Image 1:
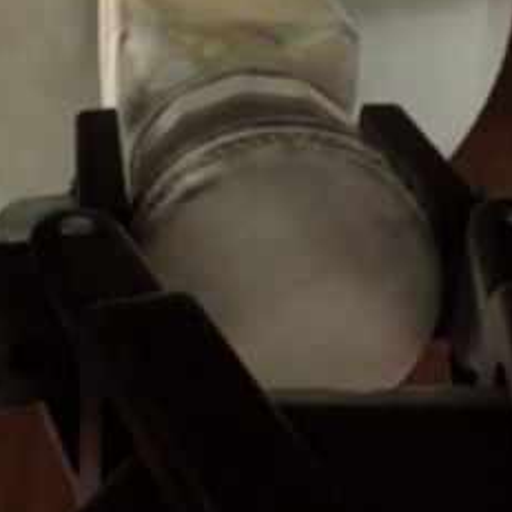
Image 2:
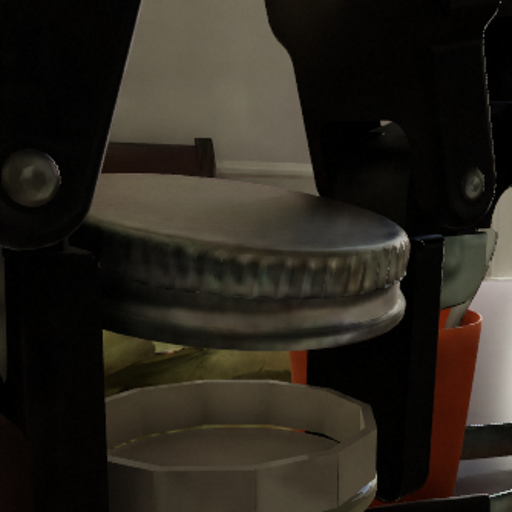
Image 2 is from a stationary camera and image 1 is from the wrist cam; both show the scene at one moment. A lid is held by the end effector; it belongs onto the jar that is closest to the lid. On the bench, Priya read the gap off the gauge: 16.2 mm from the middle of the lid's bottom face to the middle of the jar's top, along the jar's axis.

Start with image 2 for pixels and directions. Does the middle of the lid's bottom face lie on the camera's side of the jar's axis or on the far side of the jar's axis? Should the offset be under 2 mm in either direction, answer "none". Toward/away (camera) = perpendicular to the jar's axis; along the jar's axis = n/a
none
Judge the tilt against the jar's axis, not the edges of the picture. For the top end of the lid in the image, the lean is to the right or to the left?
right
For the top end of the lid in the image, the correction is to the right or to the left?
left
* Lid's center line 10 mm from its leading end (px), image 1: [285, 296]
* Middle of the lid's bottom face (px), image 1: [271, 264]
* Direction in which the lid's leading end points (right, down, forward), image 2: [-0.16, 0.94, 0.29]
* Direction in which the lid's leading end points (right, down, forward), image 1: [0.01, -0.25, 0.97]
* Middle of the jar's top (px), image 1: [253, 201]
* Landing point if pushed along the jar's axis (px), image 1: [252, 203]
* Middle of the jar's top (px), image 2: [224, 416]
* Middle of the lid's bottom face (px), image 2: [223, 287]
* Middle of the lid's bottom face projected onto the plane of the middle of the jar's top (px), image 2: [224, 415]
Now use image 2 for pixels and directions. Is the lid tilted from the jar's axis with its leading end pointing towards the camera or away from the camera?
Away
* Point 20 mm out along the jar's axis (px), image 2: [223, 257]
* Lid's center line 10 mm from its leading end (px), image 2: [232, 207]
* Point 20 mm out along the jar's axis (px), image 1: [278, 278]
